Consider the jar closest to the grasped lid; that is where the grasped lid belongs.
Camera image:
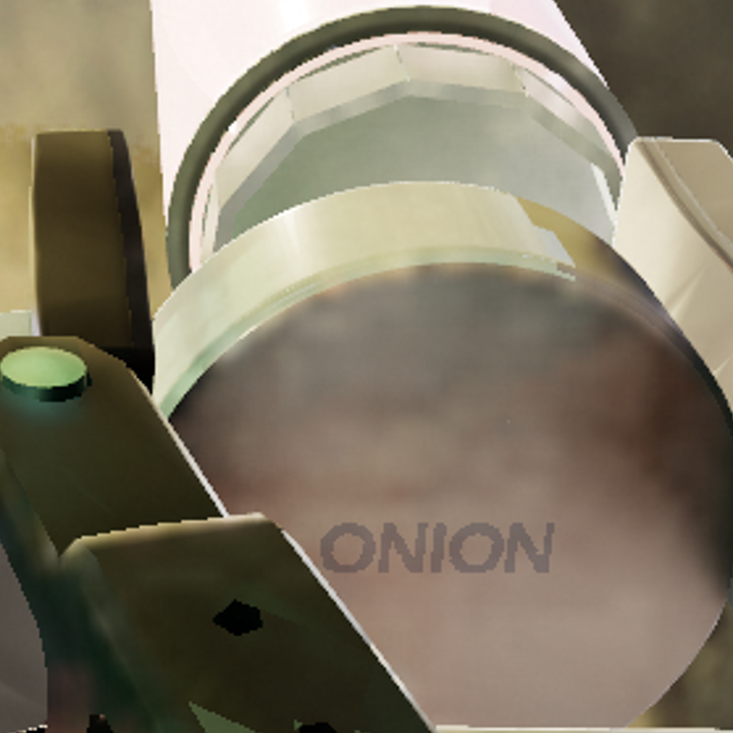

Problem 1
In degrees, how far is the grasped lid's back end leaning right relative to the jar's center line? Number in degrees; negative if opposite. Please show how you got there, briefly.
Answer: Leading end at (398, 454)
10 mm back along its center line: (426, 525)
If it were straight, that would be at (417, 527)
The difference has a component of 9.5 px right
At about 14.6 px/mm, that's 9.5 / 14.6 = 0.7 mm
Its back end leans asin(0.7 / 10) = 4° that way, so its leading end points left
Final answer: 4
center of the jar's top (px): (425, 287)
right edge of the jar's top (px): (646, 226)
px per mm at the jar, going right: 12.0
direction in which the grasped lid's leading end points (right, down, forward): [-0.04, -0.38, 0.93]
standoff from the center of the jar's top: 25.7 mm
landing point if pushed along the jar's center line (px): (359, 301)
